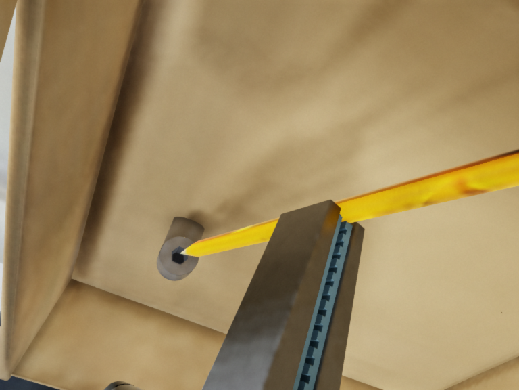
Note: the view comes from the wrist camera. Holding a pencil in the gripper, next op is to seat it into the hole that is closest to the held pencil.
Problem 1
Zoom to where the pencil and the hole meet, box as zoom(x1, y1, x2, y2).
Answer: zoom(130, 200, 230, 300)
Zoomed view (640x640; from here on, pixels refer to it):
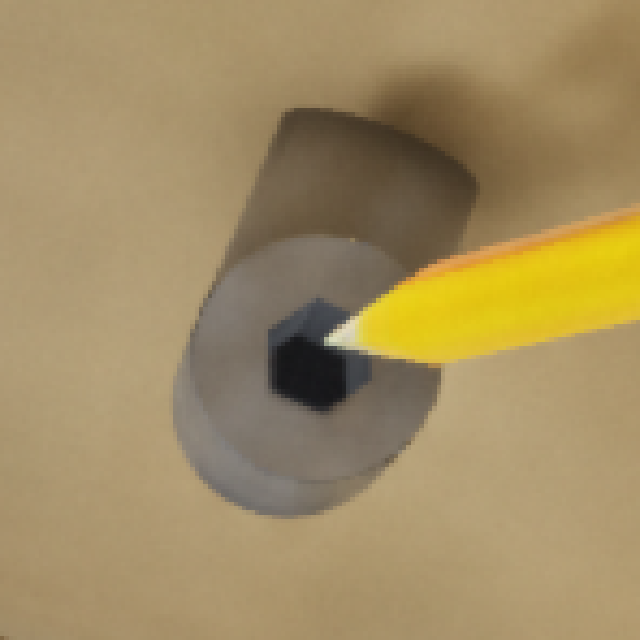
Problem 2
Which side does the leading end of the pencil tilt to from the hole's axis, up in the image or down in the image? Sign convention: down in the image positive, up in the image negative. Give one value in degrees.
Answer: -3.9
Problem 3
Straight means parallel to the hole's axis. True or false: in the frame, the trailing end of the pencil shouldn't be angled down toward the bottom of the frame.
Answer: True
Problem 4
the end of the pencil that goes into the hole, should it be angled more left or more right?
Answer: right
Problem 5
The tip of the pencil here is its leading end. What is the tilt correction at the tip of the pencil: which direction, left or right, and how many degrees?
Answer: Right, 18.6°
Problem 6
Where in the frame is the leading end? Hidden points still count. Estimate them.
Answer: x=327, y=341
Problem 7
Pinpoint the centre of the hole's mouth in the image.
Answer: x=319, y=355
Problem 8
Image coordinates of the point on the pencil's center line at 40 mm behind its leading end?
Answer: x=570, y=279
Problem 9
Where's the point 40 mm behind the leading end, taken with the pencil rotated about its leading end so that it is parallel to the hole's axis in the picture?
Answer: x=403, y=219
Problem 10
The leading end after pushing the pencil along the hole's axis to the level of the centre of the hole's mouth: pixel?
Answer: x=318, y=356
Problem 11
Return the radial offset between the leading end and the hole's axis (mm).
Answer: 0.1 mm
